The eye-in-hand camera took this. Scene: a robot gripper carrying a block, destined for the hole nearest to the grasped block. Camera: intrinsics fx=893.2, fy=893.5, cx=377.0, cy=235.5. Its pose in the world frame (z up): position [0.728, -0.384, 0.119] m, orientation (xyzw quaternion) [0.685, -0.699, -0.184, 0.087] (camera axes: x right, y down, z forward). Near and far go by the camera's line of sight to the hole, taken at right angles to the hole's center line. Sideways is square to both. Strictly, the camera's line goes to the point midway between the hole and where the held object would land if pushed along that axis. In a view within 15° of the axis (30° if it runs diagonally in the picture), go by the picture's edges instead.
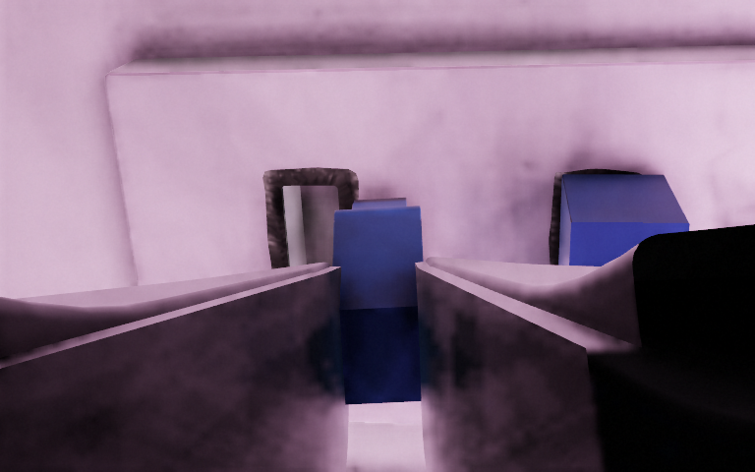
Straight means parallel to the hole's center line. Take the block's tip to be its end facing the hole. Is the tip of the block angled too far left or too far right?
Too far left
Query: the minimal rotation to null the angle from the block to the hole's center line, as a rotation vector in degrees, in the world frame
[-7, -7, 0]
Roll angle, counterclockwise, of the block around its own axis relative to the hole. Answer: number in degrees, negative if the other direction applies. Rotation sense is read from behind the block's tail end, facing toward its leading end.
1
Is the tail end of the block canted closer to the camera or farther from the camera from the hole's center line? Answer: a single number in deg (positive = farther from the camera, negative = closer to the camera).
-9
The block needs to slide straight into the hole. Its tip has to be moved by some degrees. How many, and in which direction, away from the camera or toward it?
9 degrees, toward the camera.
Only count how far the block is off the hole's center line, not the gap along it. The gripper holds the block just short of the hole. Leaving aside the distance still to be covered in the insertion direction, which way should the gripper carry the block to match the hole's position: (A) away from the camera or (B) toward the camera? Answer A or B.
A
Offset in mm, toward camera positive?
3.6 mm
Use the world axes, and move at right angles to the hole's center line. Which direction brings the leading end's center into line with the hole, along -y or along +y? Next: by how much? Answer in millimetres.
9.5 mm +y
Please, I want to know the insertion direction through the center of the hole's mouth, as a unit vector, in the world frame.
[0.00, 0.00, -1.00]
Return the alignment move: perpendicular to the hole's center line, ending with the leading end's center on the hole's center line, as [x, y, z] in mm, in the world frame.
[0.2, 9.5, 0.0]
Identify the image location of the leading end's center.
(384, 271)
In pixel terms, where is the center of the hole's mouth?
(314, 256)
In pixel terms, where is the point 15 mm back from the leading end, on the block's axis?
(382, 313)
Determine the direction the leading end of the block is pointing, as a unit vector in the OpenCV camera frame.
[0.02, -0.26, 0.96]
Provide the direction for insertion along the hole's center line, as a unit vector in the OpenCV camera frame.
[0.13, -0.38, 0.92]
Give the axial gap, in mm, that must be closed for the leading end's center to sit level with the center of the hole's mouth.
4.2 mm
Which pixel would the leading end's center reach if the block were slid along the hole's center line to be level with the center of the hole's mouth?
(388, 258)
